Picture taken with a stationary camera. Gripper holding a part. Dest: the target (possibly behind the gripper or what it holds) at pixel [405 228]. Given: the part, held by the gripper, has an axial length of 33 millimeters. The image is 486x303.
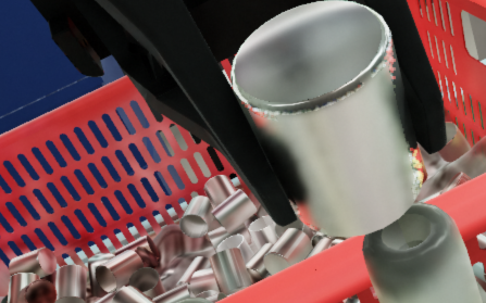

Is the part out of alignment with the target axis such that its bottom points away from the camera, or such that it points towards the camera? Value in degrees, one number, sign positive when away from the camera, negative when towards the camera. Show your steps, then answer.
If it were straight, the part would be seen about 56° from end-on
It's seen about 41° from end-on
Its upper end leans 56 - 41 = 15° towards the camera, so its bottom points away from the camera
So: 15
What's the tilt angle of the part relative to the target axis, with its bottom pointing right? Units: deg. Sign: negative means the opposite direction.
-1
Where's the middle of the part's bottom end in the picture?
[355, 180]
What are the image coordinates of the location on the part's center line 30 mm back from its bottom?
[310, 59]
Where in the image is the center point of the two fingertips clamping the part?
[358, 168]
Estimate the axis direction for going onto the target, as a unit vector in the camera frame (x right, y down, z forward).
[0.36, 0.77, 0.53]
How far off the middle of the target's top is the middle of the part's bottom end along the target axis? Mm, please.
15.5 mm
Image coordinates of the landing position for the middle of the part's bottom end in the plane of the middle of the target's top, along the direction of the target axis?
[378, 239]
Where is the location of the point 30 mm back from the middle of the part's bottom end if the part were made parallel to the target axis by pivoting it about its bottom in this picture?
[298, 39]
